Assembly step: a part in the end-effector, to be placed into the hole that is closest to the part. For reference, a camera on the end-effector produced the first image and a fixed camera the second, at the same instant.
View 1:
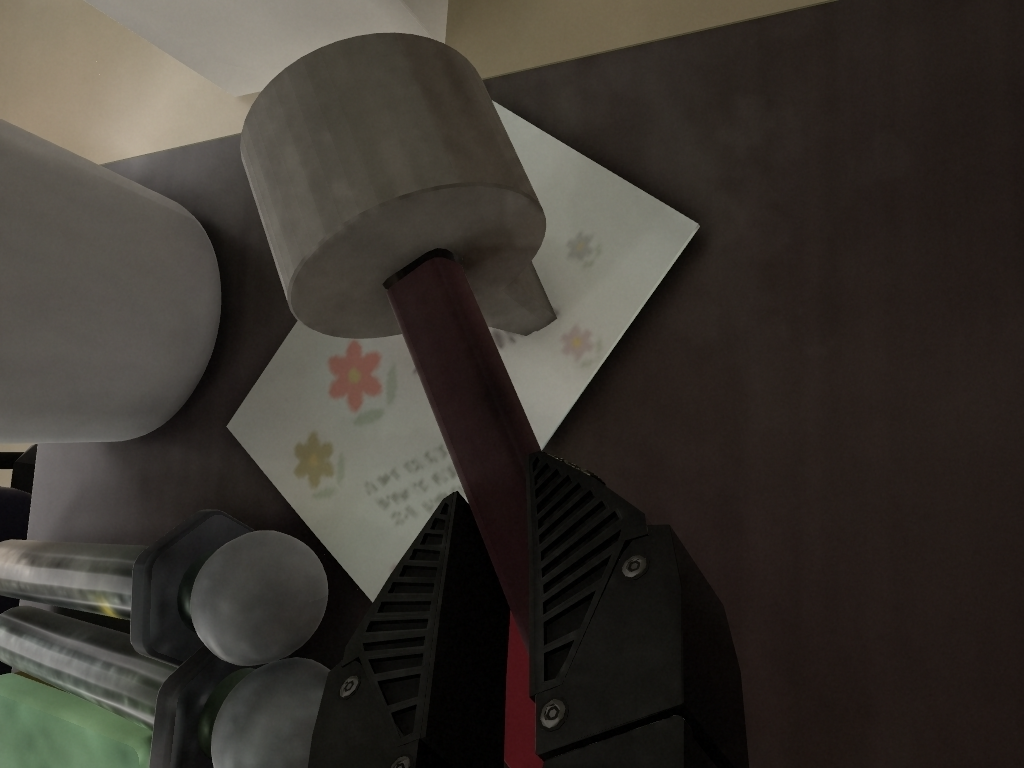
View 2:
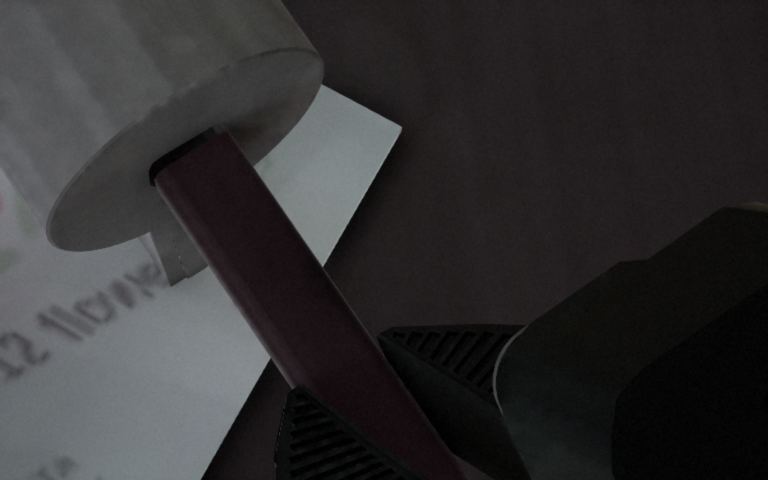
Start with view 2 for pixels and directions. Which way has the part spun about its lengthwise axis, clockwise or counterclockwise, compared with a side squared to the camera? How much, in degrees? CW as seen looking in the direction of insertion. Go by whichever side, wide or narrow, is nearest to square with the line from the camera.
clockwise, 6.5°
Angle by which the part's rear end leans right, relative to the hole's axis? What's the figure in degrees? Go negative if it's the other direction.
0.0
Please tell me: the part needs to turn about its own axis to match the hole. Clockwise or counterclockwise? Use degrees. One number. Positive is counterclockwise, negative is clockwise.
-4.6
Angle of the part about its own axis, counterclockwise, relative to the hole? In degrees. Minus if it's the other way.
4.6
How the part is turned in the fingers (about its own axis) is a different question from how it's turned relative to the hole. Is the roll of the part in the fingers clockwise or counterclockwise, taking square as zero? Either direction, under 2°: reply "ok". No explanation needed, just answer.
counterclockwise
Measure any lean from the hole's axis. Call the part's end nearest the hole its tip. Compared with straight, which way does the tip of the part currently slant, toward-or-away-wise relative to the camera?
Toward the camera
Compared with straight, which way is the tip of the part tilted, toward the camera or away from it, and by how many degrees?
Toward the camera, 1.5°
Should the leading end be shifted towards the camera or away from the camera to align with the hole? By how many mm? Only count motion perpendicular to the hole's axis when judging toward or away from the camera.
away, 1 mm
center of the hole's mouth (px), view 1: [423, 273]
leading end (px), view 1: [424, 280]
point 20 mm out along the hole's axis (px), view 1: [447, 333]
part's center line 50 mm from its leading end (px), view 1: [490, 438]
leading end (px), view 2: [193, 161]
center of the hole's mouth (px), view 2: [189, 154]
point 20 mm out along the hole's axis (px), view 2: [235, 221]
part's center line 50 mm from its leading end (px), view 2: [312, 334]
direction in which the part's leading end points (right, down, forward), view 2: [-0.56, -0.80, 0.21]
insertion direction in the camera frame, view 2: [-0.56, -0.79, 0.24]
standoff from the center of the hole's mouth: 2 mm
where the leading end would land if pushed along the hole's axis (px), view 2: [188, 154]
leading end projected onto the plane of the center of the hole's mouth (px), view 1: [422, 273]
